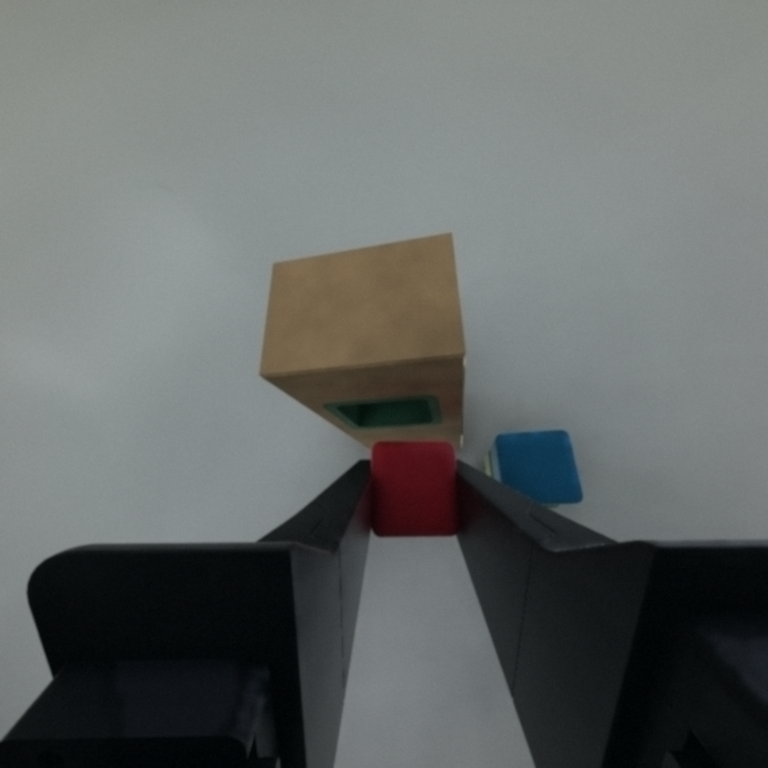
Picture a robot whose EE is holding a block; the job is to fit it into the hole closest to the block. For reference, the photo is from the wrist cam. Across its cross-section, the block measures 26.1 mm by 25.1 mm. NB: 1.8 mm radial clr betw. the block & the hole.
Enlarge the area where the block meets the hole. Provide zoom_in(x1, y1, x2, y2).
zoom_in(280, 360, 520, 600)
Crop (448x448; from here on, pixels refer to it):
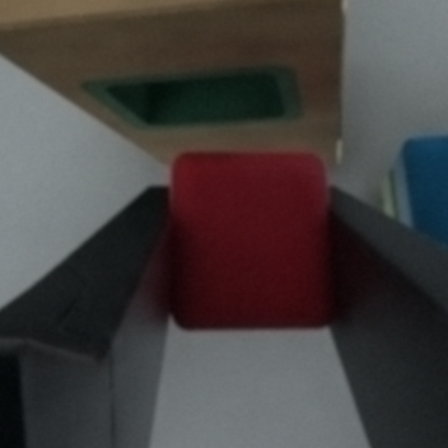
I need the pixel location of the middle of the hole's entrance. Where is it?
[202, 103]
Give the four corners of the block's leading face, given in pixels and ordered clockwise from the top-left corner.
[174, 149], [327, 150], [293, 164], [169, 164]
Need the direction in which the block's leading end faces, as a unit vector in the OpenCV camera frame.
[0.00, -0.96, 0.27]
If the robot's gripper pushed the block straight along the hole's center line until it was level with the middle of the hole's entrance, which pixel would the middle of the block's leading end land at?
[238, 102]
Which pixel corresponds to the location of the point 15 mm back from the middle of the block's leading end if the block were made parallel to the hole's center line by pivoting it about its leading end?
[244, 246]
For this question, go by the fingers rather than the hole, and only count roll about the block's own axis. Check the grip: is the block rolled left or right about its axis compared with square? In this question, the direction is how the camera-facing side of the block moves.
Right
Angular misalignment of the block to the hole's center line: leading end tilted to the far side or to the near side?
Near side
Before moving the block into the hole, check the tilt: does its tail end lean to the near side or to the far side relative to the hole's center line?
Far side
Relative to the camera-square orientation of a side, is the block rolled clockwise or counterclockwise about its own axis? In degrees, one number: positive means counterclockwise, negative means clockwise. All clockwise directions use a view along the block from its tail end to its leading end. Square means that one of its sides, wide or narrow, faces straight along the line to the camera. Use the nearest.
-8
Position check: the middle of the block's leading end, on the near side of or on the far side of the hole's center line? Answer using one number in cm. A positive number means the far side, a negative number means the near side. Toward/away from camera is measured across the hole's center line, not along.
0.03
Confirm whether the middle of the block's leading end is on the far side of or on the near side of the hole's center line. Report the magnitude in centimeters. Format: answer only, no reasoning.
0.03 cm to the far side
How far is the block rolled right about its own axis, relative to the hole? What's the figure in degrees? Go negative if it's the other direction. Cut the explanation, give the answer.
16
